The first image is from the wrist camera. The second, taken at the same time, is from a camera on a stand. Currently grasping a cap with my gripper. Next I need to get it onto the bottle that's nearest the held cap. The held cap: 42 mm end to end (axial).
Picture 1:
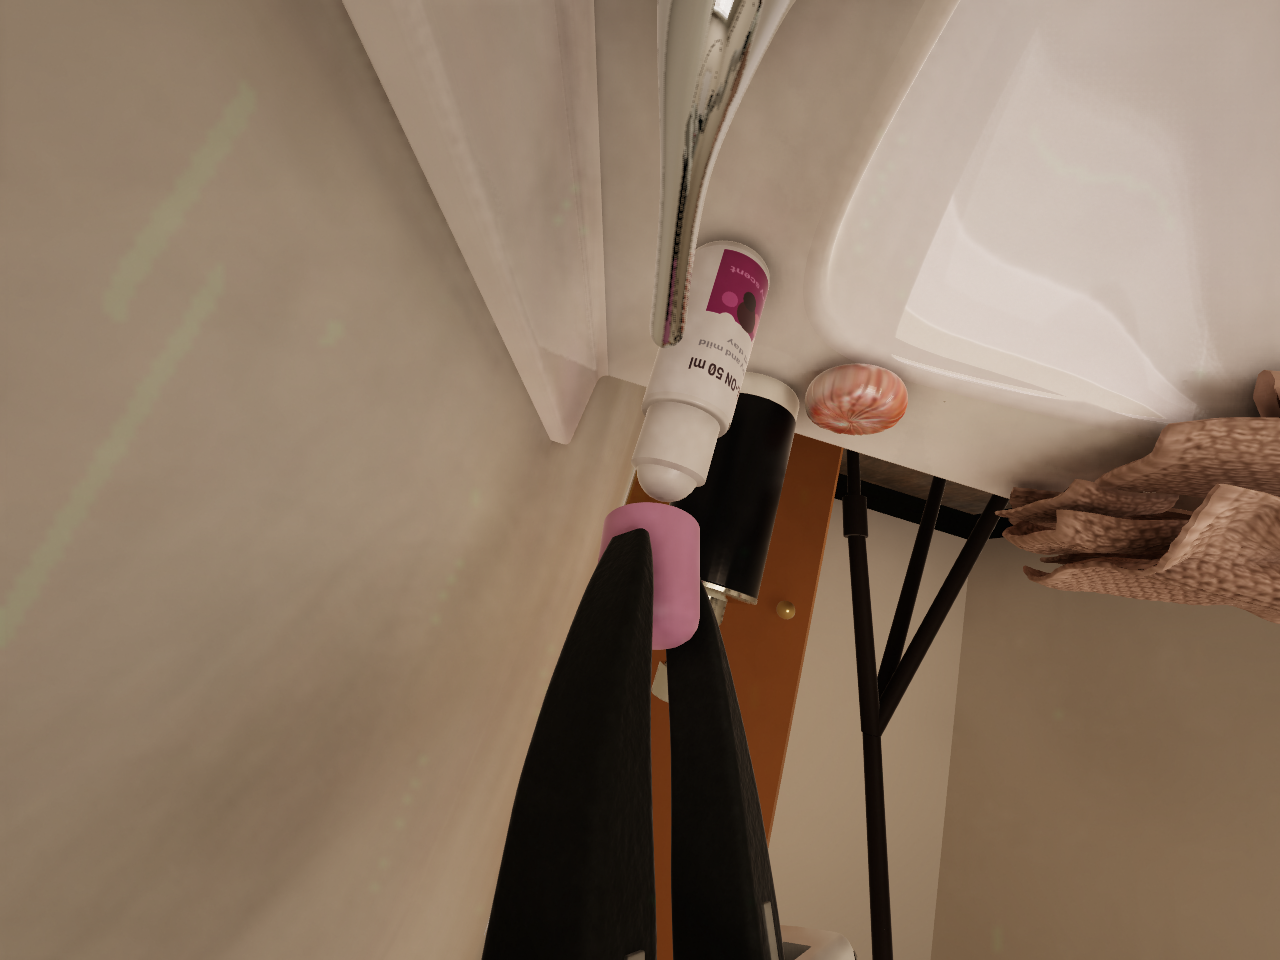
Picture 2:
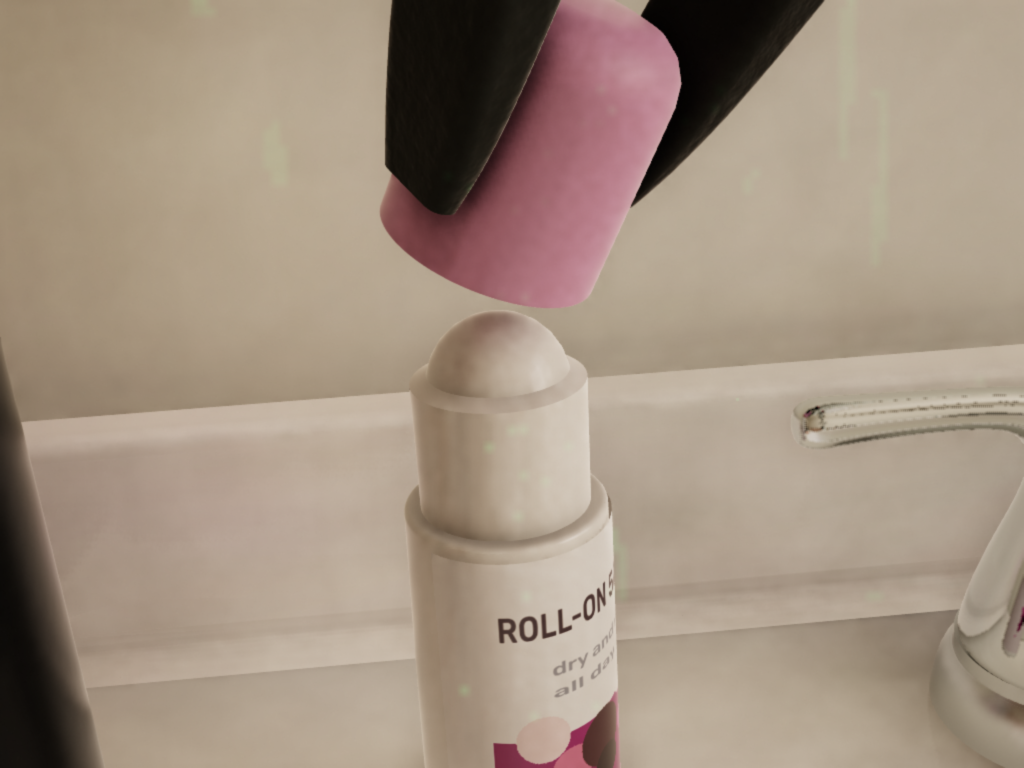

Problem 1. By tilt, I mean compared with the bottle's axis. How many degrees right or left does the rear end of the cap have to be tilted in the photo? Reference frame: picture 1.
11° left.
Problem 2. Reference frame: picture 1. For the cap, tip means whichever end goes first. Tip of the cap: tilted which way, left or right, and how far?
11° to the left
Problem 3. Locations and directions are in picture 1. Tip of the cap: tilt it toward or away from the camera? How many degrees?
Toward, 23°
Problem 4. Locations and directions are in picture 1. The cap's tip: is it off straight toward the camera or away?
Away, by 23°.
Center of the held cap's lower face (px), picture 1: [651, 529]
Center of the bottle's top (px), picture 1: [659, 499]
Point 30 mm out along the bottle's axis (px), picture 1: [636, 575]
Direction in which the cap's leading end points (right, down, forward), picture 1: [0.08, -0.79, 0.61]
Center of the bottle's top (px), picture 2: [494, 314]
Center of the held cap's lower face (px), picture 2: [487, 246]
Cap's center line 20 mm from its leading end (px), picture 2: [533, 134]
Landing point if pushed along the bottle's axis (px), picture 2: [491, 315]
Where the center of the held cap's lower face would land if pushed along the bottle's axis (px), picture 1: [660, 500]
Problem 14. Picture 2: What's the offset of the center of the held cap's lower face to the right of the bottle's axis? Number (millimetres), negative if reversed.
-0.4
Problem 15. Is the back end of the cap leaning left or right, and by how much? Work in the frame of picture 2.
Right, 24°
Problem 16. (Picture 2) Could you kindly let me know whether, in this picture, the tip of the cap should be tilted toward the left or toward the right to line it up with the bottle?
The tip should be tilted toward the right.
